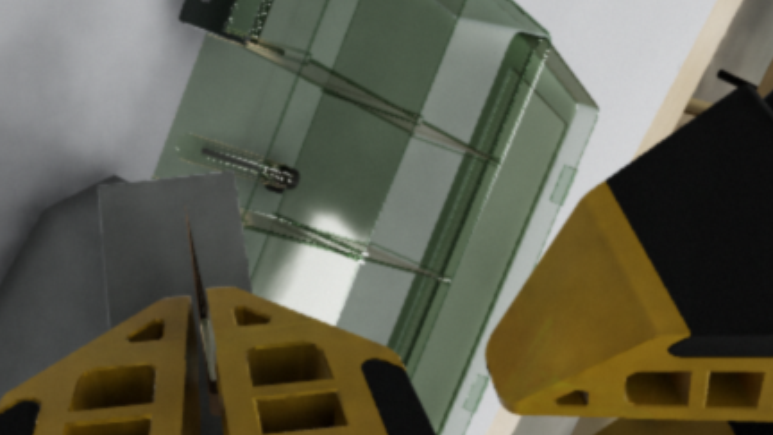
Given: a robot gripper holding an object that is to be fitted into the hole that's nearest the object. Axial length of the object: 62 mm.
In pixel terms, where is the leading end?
(200, 284)
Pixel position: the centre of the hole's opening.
(205, 301)
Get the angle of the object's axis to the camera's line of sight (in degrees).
13°
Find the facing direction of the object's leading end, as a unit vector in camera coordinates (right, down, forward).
[-0.07, 0.24, 0.97]
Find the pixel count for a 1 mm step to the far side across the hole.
4.3
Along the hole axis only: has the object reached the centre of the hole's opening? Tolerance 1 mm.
No
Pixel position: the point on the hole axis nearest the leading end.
(203, 284)
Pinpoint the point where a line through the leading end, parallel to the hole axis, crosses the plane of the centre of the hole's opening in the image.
(202, 302)
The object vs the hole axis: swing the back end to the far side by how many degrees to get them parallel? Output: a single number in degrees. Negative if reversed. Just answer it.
14
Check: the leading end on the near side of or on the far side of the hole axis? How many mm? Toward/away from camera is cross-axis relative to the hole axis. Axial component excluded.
Near side, 0.1 mm
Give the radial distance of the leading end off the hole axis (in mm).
0.5 mm
